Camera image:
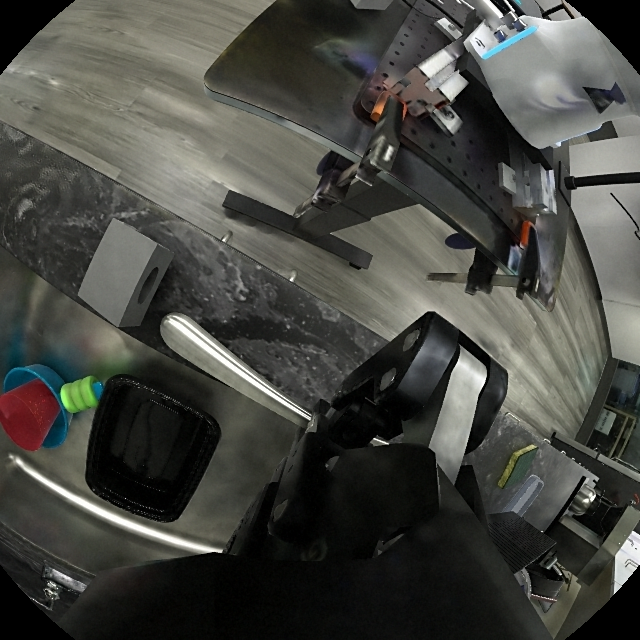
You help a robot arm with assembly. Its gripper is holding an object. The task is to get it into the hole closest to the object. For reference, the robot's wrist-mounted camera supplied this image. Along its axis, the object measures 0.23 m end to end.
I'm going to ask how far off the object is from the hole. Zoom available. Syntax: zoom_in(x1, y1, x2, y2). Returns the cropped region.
zoom_in(80, 230, 260, 410)
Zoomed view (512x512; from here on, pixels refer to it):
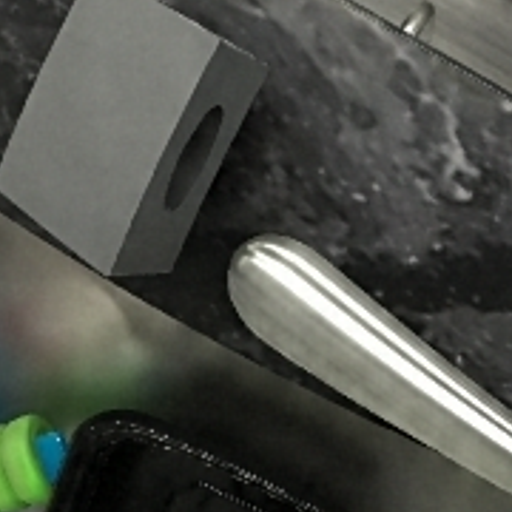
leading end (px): (234,254)
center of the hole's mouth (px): (193,159)
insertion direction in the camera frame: [-0.87, -0.48, -0.08]
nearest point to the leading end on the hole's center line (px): (243,191)
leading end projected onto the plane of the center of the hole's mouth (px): (187,222)
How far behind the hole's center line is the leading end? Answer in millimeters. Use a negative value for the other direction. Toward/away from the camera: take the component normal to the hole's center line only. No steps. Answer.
11.6
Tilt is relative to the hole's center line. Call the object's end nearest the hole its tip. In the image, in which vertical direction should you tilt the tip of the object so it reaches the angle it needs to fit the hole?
Down
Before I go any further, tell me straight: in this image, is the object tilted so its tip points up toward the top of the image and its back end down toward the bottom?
Yes
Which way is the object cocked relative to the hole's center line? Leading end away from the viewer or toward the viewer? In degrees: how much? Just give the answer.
0 degrees
